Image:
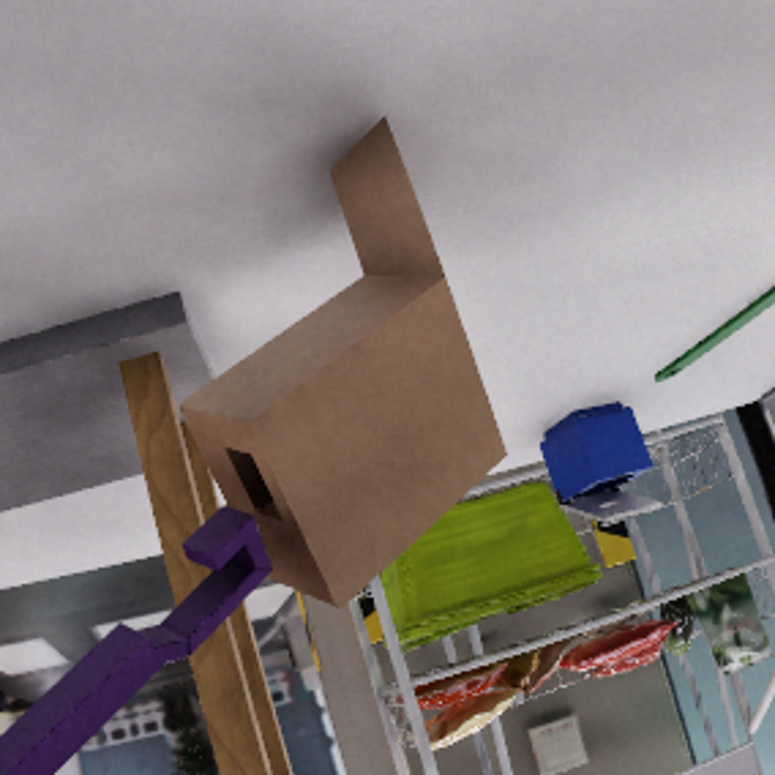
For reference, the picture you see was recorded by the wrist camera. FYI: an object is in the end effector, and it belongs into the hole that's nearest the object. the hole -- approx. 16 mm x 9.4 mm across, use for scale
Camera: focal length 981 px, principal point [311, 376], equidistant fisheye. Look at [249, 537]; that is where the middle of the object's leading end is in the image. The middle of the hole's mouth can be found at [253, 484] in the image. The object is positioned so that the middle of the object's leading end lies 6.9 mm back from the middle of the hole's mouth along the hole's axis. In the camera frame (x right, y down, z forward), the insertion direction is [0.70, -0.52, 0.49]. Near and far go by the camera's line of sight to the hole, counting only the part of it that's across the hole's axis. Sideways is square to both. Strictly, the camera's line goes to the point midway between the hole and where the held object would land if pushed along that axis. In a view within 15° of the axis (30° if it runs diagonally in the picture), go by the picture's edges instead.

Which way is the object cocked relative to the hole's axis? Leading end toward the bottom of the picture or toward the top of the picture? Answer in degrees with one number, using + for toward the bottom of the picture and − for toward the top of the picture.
-5

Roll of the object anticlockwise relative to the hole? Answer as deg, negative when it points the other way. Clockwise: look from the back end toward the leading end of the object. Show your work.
Across its leading end, its midline runs from [234, 531] to [264, 543]
Matched to the hole, that would run from [235, 534] to [263, 540]
So it's rolled about 11° clockwise
So: -11

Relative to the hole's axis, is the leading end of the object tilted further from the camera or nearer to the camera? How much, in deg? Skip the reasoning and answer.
6 deg further
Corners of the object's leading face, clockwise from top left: [223, 503], [254, 514], [274, 570], [244, 558]
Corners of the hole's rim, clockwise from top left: [224, 447], [251, 454], [283, 521], [256, 512]
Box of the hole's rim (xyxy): [224, 447, 283, 521]
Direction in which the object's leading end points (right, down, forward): [0.60, -0.55, 0.59]
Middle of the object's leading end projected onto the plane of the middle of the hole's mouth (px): [275, 516]
